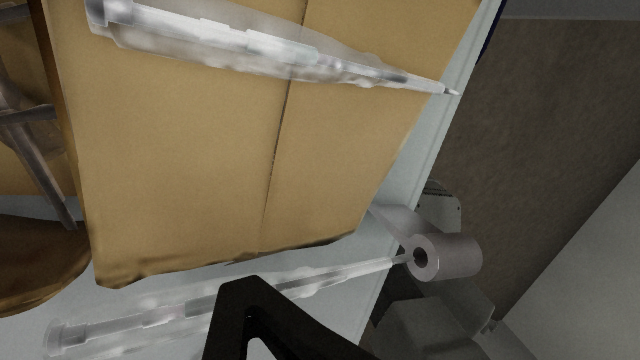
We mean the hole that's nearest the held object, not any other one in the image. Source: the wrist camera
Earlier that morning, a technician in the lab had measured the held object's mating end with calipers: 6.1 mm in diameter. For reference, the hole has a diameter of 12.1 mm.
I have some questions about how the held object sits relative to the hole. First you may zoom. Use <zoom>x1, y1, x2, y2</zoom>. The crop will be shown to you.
<zoom>350, 190, 470, 310</zoom>
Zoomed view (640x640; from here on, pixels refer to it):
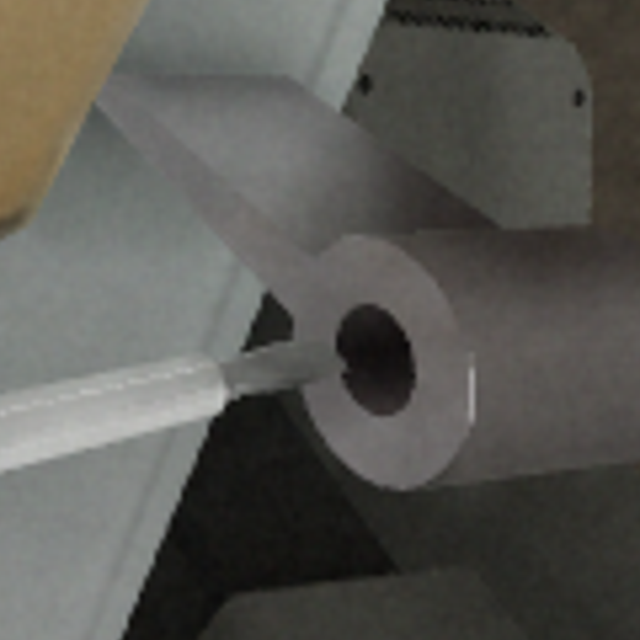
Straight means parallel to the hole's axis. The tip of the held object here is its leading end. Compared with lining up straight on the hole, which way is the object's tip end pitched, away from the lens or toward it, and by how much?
Away from the lens, 2.3°
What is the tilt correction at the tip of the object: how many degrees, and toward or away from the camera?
2.3° toward the camera
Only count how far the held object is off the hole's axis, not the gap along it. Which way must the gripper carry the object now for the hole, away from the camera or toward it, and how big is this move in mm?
Away from the camera, 8.7 mm.
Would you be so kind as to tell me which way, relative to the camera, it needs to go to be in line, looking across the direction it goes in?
Away from the camera
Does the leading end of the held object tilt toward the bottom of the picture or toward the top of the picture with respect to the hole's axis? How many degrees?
Up, 6.2°
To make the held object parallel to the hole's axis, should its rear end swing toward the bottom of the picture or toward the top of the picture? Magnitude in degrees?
Up, 6.2°
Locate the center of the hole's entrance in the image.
[374, 359]
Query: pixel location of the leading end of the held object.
[333, 354]
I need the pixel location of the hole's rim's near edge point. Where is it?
[413, 356]
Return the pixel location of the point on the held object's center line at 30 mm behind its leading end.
[93, 410]
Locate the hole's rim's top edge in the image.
[363, 303]
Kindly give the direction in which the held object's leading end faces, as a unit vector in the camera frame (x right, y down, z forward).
[0.90, -0.04, 0.44]
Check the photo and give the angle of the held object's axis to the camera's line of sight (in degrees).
47.4°
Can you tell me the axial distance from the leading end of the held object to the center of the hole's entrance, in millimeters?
13.0 mm
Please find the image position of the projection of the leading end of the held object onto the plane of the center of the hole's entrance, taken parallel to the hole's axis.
[430, 346]
